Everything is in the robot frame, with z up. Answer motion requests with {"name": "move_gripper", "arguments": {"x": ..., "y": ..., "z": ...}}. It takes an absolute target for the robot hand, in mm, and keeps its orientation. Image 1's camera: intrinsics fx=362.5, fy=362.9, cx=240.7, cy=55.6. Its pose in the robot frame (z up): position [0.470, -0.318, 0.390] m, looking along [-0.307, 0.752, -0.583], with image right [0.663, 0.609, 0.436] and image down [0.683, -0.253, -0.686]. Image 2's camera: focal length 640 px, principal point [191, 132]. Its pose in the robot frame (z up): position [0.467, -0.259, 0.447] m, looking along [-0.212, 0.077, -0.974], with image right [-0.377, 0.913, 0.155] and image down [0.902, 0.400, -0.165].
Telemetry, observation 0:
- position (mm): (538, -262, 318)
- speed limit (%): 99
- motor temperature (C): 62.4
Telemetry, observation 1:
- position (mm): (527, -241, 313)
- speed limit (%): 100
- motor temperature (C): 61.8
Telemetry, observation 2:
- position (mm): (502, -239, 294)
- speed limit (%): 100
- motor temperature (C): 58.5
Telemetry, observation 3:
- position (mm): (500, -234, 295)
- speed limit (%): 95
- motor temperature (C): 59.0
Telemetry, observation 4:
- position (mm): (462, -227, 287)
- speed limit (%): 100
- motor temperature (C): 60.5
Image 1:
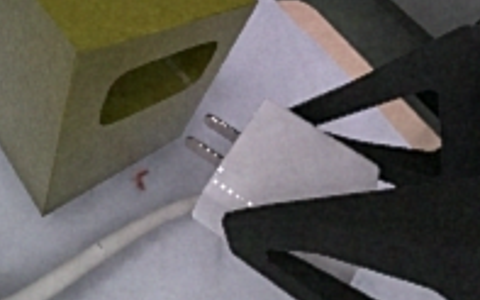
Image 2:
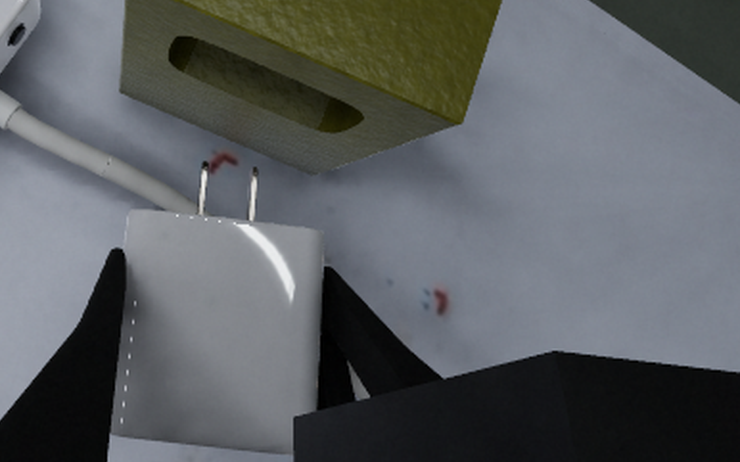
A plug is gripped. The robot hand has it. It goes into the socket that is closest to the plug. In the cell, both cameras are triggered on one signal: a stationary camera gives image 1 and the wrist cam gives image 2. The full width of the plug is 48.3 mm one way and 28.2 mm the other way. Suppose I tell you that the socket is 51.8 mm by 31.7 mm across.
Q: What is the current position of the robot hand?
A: (462, -227, 287)
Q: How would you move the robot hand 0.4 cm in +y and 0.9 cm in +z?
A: {"name": "move_gripper", "arguments": {"x": 462, "y": -223, "z": 296}}
